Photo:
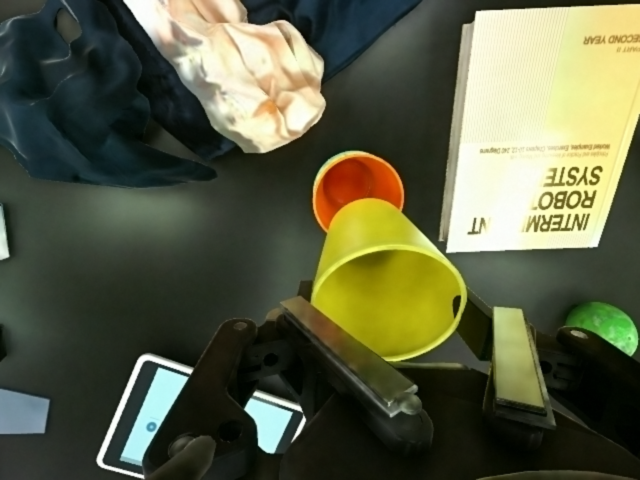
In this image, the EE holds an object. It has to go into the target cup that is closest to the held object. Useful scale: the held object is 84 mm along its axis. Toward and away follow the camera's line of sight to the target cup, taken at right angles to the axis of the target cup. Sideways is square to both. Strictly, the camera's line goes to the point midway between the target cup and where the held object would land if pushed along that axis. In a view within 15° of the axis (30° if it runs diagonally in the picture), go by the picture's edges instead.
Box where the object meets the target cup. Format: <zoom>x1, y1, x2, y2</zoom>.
<zoom>240, 110, 480, 350</zoom>
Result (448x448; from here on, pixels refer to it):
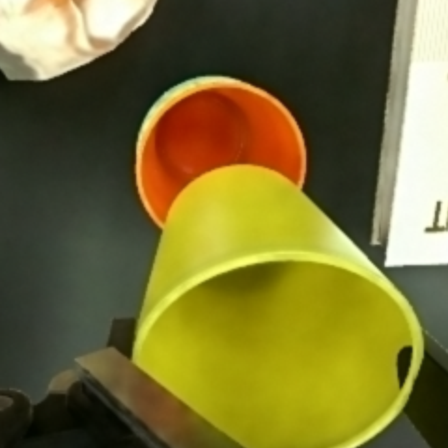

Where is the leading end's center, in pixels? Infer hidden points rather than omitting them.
(235, 226)

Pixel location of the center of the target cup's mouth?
(221, 170)

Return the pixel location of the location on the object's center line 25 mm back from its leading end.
(244, 260)

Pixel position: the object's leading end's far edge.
(263, 273)

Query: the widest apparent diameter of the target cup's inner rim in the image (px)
164

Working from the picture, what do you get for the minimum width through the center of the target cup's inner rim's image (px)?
154

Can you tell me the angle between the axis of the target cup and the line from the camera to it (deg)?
15

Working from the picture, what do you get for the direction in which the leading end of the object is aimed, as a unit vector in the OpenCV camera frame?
[0.02, -0.50, 0.86]

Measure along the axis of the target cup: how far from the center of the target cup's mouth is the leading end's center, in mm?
Unclear from this far: about 30 to 56 mm. A closer look would settle it.

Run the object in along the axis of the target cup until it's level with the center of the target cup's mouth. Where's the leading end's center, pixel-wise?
(222, 200)

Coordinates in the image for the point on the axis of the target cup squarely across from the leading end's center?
(234, 192)

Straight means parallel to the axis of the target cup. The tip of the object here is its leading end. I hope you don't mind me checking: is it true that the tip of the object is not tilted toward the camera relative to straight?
No

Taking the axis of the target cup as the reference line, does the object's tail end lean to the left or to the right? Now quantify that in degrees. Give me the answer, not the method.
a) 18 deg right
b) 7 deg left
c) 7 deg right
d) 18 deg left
b

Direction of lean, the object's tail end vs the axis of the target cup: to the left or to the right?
Left

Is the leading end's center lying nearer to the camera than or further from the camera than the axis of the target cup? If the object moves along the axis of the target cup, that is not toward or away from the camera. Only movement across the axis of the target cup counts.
Further

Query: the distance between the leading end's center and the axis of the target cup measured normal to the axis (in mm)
14.3
